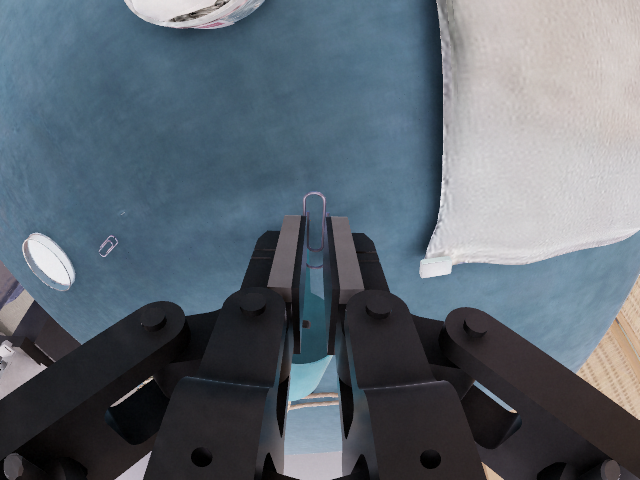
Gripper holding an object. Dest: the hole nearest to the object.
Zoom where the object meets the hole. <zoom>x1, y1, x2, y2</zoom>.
<zoom>170, 160, 400, 390</zoom>
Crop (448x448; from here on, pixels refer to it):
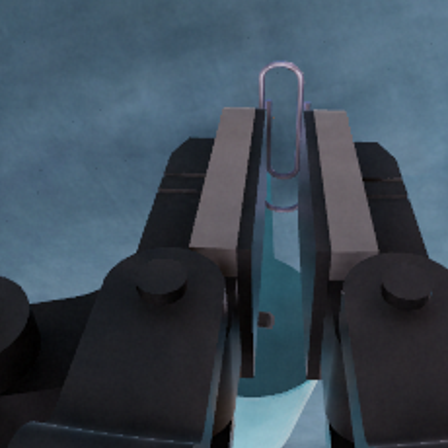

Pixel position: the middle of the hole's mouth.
[244, 317]

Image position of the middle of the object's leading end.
[281, 212]

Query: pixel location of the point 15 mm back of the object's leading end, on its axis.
[283, 138]

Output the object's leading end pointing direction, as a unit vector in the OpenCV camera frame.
[-0.03, 0.86, 0.50]

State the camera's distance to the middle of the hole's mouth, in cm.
11.8 cm

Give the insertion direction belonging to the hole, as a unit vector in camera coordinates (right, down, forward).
[-0.21, 0.78, 0.59]

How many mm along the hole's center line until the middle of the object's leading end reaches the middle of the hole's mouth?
25.0 mm

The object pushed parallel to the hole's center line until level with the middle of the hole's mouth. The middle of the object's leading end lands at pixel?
[257, 298]

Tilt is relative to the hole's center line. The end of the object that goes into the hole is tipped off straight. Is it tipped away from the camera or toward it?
toward

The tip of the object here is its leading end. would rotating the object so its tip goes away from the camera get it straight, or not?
yes

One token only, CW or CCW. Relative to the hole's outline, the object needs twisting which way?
CCW

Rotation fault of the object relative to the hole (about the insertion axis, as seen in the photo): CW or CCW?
CW

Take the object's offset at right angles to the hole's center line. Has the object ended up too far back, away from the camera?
Yes

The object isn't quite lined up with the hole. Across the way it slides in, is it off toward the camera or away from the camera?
away

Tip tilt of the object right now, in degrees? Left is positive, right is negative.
-12°

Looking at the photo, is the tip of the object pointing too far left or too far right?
It's pointing too far right.

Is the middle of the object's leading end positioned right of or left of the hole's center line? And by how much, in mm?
1.6 mm right
